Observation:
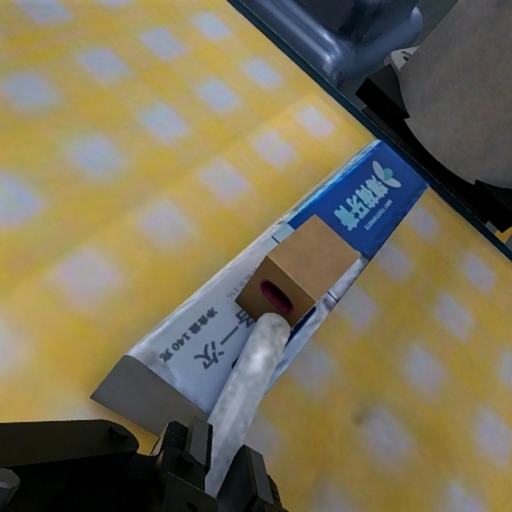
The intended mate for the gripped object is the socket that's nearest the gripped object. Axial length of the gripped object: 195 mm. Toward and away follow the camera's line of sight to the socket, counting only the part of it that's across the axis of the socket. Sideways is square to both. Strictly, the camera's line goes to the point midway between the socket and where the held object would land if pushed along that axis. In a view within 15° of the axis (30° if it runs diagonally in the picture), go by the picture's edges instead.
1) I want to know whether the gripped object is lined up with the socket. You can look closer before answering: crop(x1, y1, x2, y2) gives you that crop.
crop(160, 270, 350, 460)
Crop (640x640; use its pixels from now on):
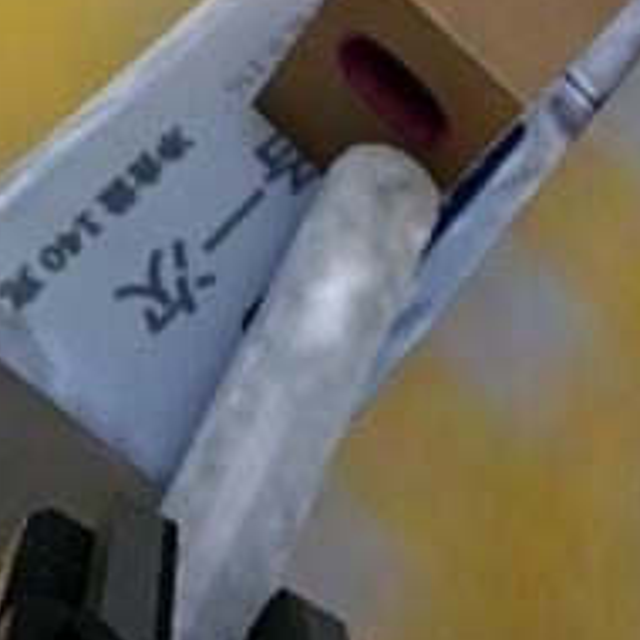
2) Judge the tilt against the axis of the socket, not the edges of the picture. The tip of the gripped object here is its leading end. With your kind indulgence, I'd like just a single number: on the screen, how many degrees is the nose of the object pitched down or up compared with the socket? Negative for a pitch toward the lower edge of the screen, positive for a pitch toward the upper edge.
+15°
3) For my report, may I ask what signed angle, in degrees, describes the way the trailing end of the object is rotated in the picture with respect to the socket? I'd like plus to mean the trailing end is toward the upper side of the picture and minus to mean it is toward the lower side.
-15°
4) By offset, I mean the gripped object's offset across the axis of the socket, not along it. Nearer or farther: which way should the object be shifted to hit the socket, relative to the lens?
Nearer
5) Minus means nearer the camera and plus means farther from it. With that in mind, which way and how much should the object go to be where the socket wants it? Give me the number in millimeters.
-5.0 mm
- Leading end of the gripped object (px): (402, 156)
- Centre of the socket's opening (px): (392, 90)
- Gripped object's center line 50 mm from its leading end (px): (218, 516)
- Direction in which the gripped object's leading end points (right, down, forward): [0.41, -0.68, 0.61]
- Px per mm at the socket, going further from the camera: 5.3
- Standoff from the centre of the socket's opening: 1.9 mm
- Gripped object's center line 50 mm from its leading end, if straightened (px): (131, 427)
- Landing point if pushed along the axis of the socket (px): (411, 148)
